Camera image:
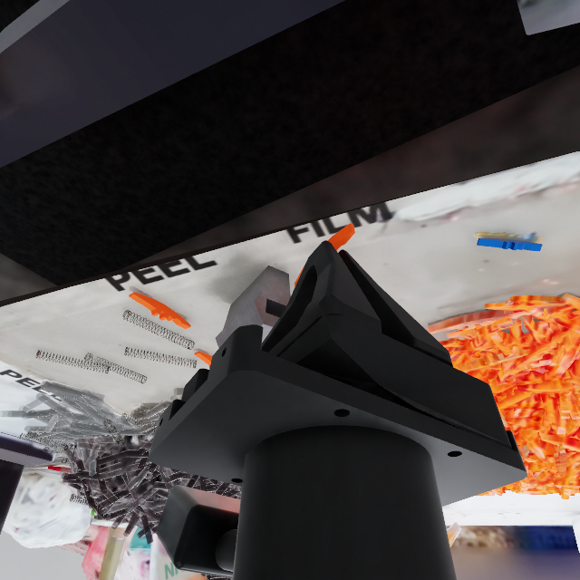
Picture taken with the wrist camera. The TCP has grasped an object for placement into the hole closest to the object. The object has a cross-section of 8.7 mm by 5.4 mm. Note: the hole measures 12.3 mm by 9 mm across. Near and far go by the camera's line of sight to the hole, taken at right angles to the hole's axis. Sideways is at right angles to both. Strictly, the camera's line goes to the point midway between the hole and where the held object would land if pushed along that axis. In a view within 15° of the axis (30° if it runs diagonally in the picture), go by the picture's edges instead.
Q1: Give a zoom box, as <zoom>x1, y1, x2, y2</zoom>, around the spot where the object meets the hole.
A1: <zoom>220, 250, 320, 350</zoom>
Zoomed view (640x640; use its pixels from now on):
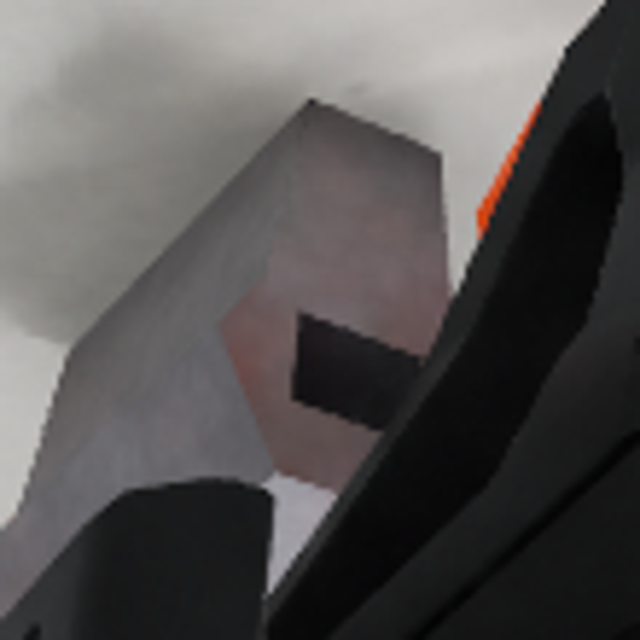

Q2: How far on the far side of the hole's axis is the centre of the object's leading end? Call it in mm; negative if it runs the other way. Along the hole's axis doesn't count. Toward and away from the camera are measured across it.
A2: 4.3

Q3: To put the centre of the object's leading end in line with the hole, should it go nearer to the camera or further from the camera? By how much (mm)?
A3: Nearer, 4.3 mm

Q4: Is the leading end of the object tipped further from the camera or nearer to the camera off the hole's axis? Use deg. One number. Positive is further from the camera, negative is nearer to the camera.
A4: -5

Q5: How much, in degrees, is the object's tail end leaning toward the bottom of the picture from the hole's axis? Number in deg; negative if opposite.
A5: -3
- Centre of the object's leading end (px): [485, 240]
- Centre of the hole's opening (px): [357, 378]
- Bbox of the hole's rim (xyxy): [290, 310, 422, 445]
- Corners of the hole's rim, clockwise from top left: [299, 310], [422, 357], [416, 445], [290, 399]
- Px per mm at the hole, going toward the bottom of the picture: 11.7
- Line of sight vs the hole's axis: 42°
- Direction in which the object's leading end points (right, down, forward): [-0.54, 0.55, 0.64]
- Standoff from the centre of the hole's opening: 17.9 mm
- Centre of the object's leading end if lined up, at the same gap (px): [470, 280]
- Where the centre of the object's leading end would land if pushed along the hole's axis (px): [373, 339]
